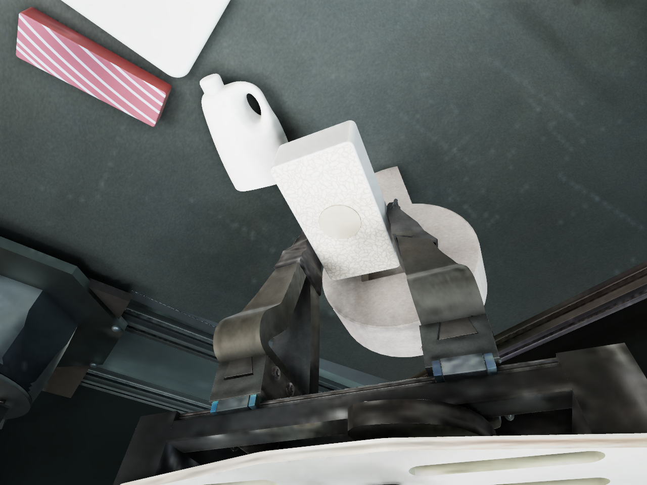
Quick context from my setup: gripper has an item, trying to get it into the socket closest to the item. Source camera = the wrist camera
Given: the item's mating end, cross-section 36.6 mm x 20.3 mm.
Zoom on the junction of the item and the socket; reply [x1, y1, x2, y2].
[280, 120, 530, 370]
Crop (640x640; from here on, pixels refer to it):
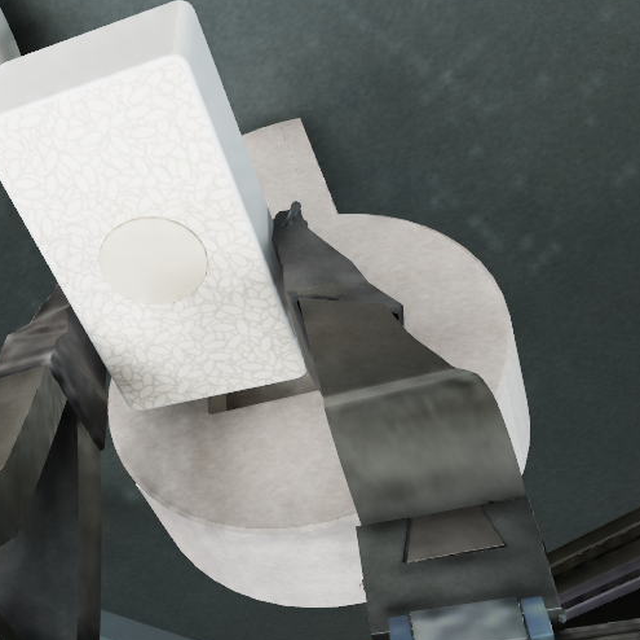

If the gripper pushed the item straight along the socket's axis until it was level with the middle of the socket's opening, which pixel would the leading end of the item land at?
x=237, y=395

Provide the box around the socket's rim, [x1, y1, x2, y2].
[205, 293, 395, 415]

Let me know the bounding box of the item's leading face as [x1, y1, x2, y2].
[132, 307, 309, 414]

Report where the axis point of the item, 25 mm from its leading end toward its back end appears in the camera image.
x=177, y=267

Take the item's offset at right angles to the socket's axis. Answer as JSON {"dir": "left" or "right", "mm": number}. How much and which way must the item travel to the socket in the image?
{"dir": "right", "mm": 14.5}

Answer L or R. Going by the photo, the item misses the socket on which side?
L

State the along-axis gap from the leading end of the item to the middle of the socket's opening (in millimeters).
11.6

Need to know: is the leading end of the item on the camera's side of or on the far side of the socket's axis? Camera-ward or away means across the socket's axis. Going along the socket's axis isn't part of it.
Camera's side

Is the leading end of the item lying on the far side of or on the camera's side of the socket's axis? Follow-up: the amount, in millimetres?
4.2 mm to the camera's side

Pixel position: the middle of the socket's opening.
x=294, y=353

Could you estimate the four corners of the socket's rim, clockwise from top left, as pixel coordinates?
x=205, y=336, x=379, y=293, x=395, y=373, x=207, y=415

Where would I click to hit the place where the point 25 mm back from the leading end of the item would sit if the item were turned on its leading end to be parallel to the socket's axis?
x=176, y=275

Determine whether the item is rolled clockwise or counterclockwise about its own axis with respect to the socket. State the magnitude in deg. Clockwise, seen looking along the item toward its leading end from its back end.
1.4° clockwise

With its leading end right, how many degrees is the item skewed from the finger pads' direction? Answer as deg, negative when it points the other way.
1.7

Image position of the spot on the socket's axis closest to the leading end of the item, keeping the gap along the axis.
x=279, y=317

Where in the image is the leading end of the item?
x=219, y=360

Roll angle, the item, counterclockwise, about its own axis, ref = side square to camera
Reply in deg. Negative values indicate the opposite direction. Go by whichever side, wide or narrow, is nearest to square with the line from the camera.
-17.6

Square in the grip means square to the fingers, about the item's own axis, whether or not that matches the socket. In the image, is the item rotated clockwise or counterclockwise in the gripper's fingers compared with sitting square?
clockwise

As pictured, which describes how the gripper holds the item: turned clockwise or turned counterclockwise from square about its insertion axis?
It's held turned clockwise from square.

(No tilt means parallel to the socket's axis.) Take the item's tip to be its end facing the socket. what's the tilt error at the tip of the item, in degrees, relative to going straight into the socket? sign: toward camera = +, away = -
+4.7°

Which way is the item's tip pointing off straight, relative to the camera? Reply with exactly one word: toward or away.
toward
